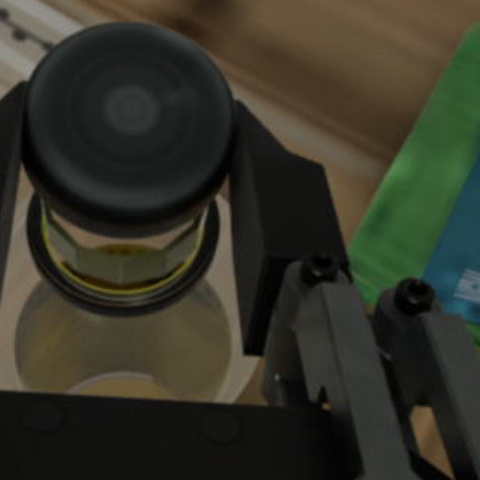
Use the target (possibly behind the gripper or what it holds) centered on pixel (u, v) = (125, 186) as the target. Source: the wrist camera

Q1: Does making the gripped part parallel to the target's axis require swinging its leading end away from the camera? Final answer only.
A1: no
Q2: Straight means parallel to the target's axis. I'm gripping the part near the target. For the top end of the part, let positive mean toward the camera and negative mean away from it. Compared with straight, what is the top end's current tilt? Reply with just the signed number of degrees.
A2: 10
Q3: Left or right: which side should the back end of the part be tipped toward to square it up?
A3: Left
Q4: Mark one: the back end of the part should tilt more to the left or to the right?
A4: left
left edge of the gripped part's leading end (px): [19, 135]
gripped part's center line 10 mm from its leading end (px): [130, 117]
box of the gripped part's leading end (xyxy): [19, 45, 231, 240]
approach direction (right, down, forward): [-0.05, 0.54, 0.84]
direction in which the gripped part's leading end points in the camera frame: [-0.11, 0.38, 0.92]
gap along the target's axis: 17.0 mm
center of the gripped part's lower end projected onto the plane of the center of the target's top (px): [126, 184]
